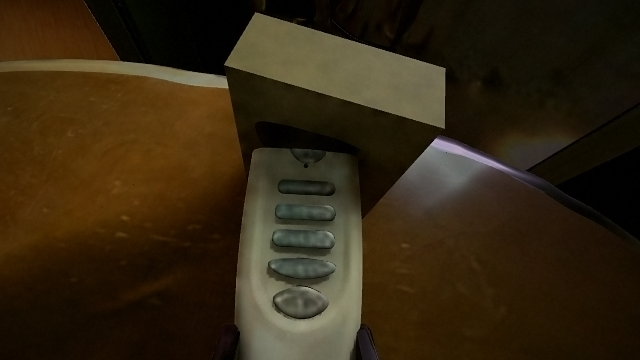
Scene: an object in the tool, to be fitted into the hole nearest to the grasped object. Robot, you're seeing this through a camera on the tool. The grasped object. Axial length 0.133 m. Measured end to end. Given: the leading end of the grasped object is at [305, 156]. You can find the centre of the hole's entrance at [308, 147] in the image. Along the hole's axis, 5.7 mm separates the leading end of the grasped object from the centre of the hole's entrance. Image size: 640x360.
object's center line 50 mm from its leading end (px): [300, 266]
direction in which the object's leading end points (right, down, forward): [0.02, -0.96, 0.29]
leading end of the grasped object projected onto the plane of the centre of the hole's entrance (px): [308, 146]
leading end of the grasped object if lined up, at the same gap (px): [305, 156]
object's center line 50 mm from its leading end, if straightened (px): [273, 260]
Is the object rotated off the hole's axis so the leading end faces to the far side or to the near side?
near side
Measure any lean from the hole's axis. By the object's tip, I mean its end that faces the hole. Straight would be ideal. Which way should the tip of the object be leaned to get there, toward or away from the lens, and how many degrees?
Away from the lens, 9°
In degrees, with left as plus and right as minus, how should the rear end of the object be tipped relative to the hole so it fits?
+14°
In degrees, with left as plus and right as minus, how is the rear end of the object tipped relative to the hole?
-14°
